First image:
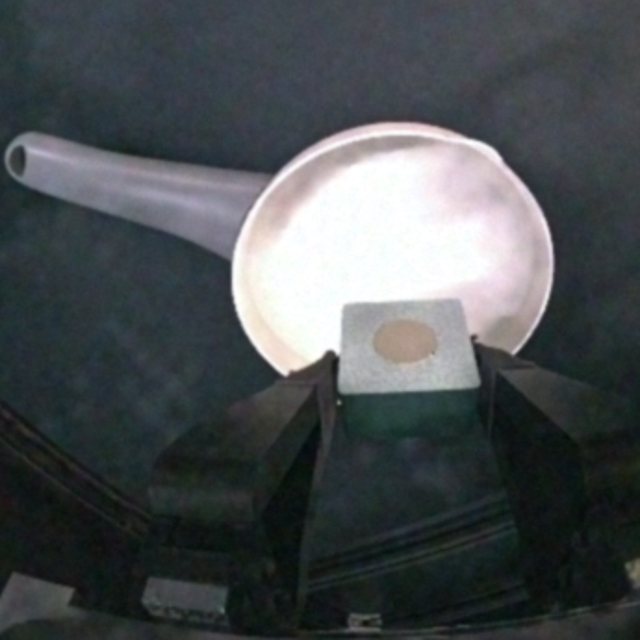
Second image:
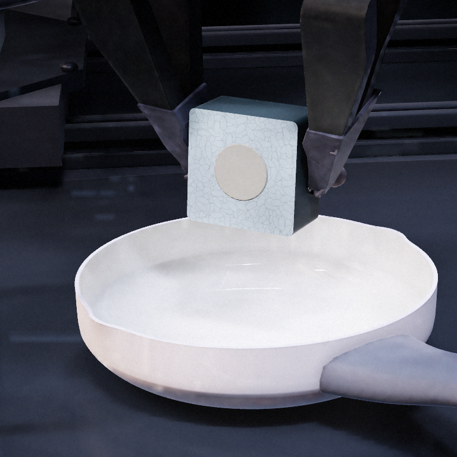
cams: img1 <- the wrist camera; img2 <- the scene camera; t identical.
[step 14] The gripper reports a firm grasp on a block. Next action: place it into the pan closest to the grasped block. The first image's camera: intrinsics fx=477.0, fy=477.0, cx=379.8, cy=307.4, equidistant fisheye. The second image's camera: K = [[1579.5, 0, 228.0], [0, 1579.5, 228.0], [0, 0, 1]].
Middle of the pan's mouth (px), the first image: (398, 294)
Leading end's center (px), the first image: (402, 325)
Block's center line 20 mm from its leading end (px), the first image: (405, 371)
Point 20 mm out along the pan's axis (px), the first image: (402, 329)
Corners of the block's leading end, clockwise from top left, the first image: (342, 303), (460, 298), (455, 346), (348, 351)
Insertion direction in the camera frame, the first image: [-0.04, -0.58, 0.81]
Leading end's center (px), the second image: (252, 220)
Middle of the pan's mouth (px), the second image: (253, 272)
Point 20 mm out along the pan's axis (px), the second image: (252, 215)
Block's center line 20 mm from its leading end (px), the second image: (255, 159)
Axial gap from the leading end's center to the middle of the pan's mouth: 18 mm
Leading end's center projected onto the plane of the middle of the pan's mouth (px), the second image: (253, 273)
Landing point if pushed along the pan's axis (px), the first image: (398, 294)
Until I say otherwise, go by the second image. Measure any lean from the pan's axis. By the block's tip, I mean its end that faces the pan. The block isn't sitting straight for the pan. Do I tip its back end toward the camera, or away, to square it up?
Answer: Toward
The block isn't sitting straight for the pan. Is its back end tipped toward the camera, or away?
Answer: Away
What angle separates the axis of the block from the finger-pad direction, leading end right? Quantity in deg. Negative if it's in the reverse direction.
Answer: 0.4
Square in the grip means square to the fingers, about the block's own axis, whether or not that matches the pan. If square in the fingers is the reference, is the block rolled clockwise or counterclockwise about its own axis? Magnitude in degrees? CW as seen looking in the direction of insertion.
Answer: 1.3° clockwise
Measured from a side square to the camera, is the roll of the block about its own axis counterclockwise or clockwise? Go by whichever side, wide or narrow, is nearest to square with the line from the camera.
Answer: Clockwise
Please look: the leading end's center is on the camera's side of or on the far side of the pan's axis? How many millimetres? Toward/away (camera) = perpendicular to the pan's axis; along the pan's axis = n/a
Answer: 0 mm
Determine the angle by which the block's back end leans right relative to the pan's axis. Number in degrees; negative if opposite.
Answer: 2.6
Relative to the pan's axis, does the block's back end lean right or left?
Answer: Right
